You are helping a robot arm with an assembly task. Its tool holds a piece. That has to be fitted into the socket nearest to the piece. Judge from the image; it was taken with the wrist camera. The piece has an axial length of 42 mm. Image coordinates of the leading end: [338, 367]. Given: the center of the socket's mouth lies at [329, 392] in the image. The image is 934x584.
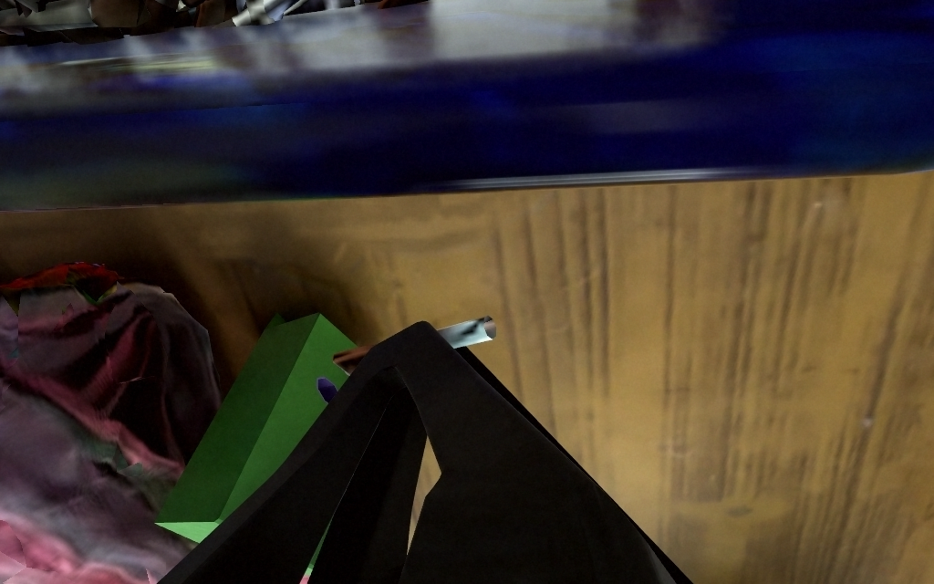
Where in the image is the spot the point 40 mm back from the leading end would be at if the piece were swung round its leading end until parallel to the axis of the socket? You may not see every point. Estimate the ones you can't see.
[482, 333]

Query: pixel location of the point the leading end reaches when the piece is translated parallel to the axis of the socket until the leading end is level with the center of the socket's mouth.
[316, 372]

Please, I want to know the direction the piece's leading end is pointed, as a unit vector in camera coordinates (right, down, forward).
[-0.83, 0.25, 0.50]

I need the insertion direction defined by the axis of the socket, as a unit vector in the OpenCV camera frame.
[-0.82, 0.24, 0.52]

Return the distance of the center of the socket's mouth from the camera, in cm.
13.4 cm

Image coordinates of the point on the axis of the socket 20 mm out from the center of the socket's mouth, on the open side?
[390, 380]

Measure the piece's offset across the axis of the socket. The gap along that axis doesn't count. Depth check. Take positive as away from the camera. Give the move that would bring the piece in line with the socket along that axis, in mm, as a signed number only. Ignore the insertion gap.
+3.0

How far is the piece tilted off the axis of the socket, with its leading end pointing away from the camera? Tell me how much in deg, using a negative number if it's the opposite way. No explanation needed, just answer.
-1
